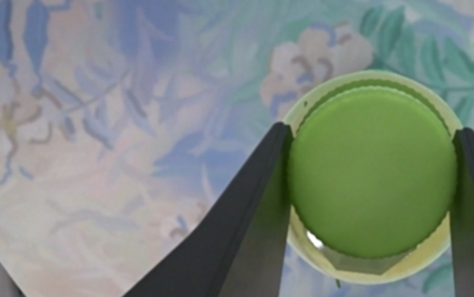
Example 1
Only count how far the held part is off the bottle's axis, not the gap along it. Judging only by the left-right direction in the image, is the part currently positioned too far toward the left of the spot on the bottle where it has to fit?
No

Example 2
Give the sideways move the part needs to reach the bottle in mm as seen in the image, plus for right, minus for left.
-1.6 mm

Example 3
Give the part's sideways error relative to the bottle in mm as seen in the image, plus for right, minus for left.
+1.6 mm

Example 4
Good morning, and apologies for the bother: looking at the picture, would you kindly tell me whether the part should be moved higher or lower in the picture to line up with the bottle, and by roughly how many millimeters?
Lower, by 14.9 mm

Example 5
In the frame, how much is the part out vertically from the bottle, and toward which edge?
14.9 mm, toward the top edge
